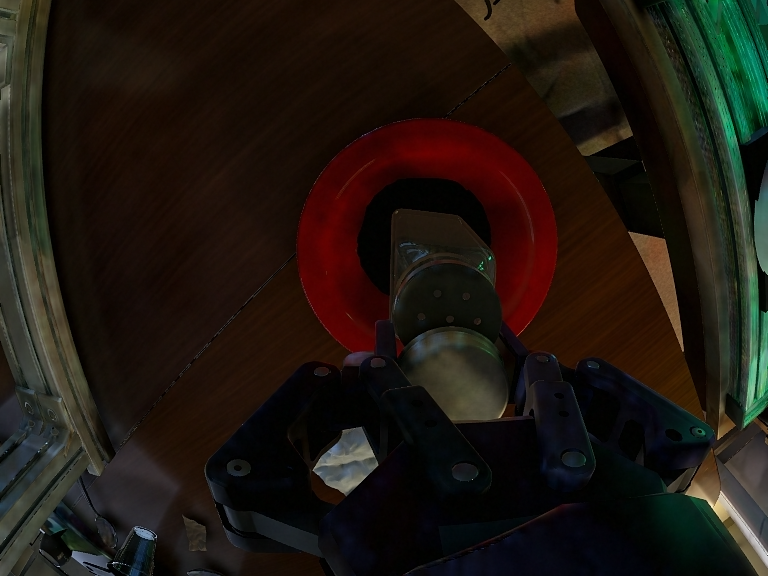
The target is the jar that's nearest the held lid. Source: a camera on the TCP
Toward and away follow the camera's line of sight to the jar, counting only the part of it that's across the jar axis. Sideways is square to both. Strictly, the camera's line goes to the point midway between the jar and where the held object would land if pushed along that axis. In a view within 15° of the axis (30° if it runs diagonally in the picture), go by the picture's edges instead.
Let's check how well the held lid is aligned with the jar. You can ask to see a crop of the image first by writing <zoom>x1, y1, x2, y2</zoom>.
<zoom>320, 230, 640, 550</zoom>
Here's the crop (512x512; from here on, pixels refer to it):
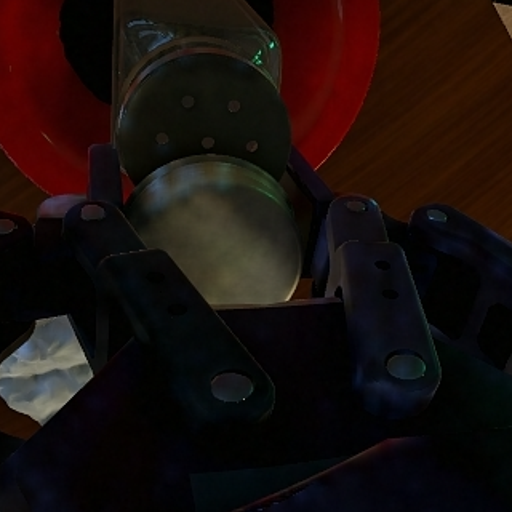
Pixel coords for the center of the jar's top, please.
[207, 144]
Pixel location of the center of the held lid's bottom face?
[208, 240]
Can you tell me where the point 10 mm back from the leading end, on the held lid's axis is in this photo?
[215, 263]
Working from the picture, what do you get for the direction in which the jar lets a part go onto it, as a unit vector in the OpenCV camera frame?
[0.00, -0.32, 0.95]
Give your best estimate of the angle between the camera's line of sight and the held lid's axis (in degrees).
34
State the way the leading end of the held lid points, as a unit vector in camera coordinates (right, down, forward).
[-0.02, -0.31, 0.95]
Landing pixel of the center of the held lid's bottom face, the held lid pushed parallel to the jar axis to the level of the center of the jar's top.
[207, 238]
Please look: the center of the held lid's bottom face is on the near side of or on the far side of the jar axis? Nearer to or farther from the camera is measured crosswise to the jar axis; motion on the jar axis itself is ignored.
far side
